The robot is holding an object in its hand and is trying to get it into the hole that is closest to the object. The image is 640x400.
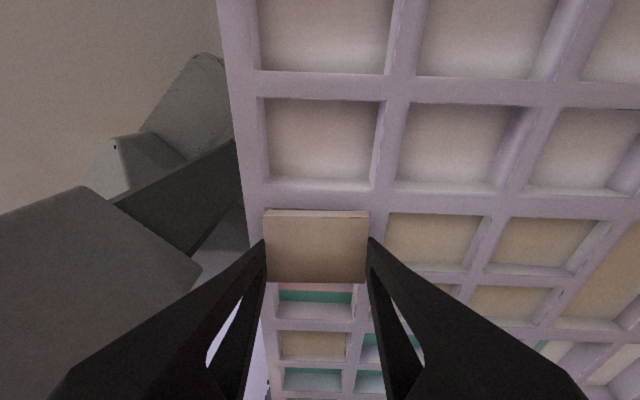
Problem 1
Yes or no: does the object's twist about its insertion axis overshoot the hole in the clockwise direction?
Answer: No

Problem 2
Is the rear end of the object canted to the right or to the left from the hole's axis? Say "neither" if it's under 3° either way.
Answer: neither

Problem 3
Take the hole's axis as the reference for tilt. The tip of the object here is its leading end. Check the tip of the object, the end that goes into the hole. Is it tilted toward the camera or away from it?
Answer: Away from it

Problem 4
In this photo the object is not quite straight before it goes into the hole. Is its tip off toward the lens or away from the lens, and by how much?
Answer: Away from the lens, 11.2°

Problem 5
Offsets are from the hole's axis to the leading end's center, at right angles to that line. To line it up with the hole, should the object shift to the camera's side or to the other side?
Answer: the other side

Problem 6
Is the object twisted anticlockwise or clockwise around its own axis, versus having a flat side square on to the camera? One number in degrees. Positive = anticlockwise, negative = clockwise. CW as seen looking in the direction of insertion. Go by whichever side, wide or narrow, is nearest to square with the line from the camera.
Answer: +2.9
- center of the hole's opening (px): x=316, y=240
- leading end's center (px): x=316, y=242
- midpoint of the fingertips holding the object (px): x=316, y=246
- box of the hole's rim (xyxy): [265, 207, 370, 269]
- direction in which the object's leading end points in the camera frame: [0.01, -0.26, 0.97]
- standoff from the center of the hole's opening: 5.0 mm
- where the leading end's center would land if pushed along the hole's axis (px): x=316, y=237
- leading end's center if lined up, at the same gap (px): x=316, y=246
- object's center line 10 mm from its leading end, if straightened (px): x=315, y=254
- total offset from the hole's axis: 2.5 mm
